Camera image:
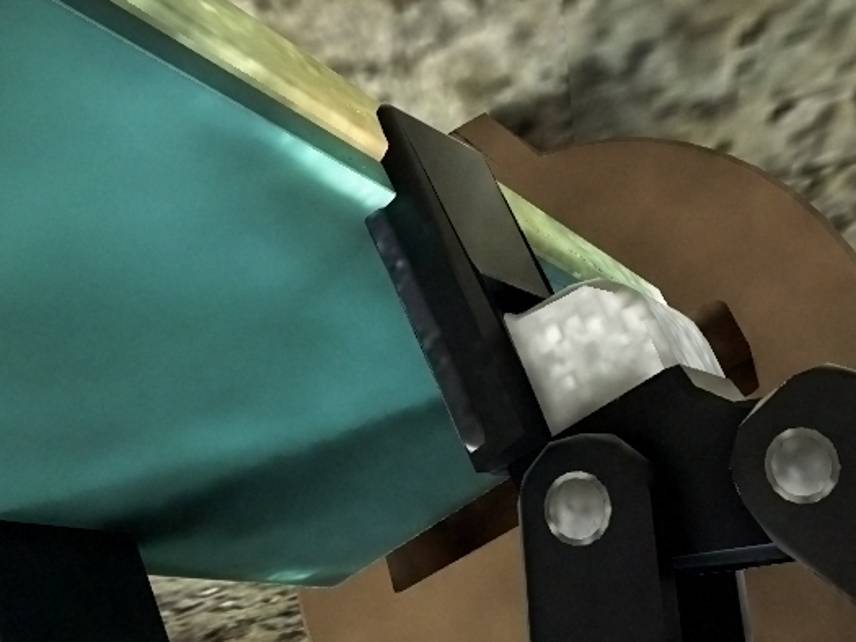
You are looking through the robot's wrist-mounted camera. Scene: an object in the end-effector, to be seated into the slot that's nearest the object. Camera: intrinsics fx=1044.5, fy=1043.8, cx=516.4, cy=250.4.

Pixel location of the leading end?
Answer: (491, 447)

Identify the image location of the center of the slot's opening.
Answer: (553, 449)

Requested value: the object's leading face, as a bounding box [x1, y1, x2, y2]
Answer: [316, 291, 698, 590]

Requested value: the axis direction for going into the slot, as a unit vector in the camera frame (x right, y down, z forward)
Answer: [0.52, 0.36, 0.77]

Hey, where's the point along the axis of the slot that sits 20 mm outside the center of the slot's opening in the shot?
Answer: (494, 423)

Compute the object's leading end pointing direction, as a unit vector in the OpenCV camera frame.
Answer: [0.53, 0.30, 0.79]

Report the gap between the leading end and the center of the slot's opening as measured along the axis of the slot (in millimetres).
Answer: 23.1 mm

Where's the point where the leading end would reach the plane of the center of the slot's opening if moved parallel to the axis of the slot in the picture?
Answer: (560, 475)

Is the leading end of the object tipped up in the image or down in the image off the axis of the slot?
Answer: up

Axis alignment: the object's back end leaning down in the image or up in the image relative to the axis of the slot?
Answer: down

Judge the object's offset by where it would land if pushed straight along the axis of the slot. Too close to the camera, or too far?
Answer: Too close.

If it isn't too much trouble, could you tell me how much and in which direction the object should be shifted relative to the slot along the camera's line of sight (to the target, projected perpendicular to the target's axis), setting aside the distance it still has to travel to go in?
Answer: 3.4 mm away from the camera

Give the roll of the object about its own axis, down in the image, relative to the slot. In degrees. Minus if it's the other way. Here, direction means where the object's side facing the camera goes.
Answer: -1

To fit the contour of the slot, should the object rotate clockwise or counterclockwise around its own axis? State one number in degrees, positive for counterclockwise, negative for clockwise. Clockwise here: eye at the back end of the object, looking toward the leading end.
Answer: -1

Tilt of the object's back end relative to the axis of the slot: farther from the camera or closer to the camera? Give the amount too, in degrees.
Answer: closer, 1°

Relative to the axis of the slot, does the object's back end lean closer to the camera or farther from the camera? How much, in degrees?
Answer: closer, 1°
